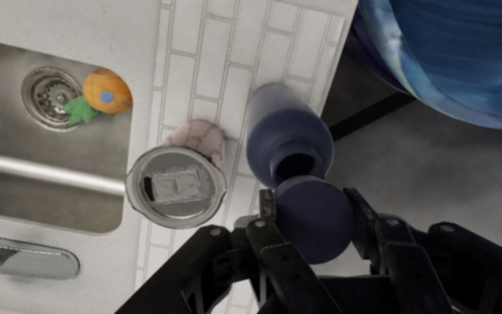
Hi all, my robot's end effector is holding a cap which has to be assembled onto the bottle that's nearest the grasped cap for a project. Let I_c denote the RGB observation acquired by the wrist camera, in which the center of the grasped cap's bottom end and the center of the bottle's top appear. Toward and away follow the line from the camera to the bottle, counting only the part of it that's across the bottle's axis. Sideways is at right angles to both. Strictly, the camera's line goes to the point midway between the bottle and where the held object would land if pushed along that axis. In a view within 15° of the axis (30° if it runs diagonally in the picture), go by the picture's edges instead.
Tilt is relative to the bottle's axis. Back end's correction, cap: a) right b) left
b
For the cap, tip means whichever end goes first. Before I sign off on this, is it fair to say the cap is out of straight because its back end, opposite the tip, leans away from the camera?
No
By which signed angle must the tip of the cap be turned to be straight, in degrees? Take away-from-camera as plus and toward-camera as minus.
-17°
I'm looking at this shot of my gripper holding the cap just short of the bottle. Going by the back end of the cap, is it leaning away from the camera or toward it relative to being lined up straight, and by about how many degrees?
Toward the camera, 17°
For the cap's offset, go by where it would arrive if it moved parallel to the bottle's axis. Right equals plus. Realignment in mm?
4 mm
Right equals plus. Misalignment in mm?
-4 mm
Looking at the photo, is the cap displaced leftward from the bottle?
Yes
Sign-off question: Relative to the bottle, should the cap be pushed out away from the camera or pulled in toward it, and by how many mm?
In toward the camera, 6 mm
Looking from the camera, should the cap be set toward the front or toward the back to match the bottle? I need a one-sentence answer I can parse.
It should be set toward the front.
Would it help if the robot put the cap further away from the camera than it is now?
No
